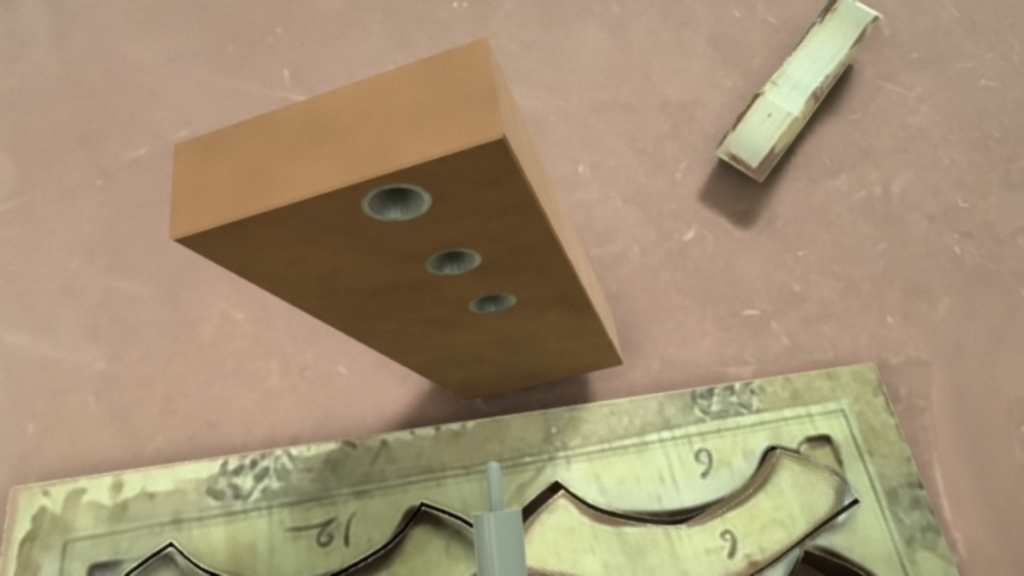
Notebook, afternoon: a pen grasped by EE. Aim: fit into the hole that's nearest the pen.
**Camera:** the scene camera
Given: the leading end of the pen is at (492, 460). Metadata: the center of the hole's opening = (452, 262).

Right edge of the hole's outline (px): (476, 259)
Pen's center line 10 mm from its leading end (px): (498, 531)
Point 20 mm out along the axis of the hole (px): (467, 372)
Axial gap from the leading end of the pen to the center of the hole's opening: 34.6 mm
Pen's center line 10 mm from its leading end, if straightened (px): (502, 531)
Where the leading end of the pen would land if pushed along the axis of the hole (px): (463, 255)
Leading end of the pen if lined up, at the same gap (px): (480, 464)
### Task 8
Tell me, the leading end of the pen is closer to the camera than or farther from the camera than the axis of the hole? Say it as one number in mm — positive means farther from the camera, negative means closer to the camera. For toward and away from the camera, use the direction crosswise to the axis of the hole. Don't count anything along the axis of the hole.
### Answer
-2.0
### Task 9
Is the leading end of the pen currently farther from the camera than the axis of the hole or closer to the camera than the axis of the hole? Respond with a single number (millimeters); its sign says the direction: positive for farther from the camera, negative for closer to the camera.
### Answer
-2.0
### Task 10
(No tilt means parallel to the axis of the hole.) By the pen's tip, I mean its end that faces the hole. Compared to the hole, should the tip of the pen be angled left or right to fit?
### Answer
Left.
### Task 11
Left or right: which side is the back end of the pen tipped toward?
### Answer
Left
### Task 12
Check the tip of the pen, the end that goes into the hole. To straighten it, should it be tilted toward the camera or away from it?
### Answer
Away from it
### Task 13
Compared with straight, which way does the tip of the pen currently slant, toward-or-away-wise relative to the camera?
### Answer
Toward the camera
